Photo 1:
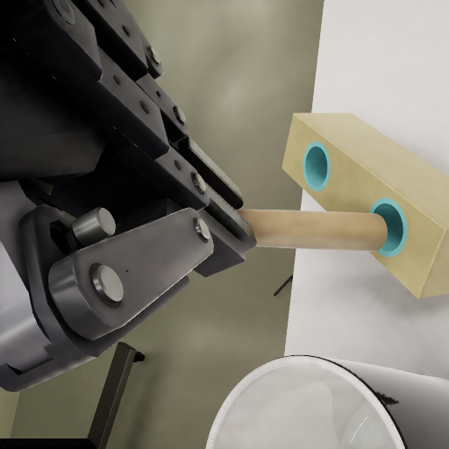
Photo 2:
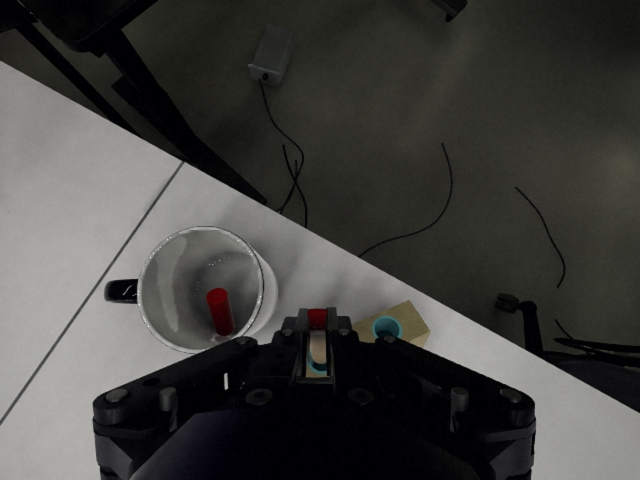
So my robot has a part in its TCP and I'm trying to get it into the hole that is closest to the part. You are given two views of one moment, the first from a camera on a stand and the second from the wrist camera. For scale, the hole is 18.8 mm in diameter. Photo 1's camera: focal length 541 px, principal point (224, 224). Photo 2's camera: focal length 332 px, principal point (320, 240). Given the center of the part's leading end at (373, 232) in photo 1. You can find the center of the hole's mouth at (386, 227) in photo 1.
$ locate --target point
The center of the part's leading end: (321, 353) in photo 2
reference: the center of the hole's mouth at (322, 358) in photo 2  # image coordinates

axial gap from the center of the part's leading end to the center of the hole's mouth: 0.56 cm
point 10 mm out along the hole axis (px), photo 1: (365, 229)
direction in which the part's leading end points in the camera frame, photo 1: [0.87, 0.04, 0.49]
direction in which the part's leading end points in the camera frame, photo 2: [0.03, 0.51, 0.86]
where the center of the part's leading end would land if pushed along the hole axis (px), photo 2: (321, 355)
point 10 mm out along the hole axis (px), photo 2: (321, 353)
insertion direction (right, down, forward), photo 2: [0.06, 0.63, 0.77]
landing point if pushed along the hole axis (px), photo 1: (384, 231)
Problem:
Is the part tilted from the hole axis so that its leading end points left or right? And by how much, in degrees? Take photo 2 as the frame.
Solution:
left, 1°
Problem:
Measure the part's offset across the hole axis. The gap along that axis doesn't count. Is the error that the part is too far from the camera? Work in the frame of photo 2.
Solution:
Yes
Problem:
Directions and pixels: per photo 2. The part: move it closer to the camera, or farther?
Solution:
Closer
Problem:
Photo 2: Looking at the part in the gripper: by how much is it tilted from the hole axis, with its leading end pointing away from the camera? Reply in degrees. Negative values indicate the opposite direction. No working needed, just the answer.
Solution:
9
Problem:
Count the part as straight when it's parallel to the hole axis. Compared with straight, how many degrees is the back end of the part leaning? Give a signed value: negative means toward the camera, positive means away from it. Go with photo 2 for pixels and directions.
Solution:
-9°
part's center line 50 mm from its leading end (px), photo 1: (265, 228)
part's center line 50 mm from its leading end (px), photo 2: (319, 335)
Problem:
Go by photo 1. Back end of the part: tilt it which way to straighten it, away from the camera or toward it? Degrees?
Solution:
Away from the camera, 7°
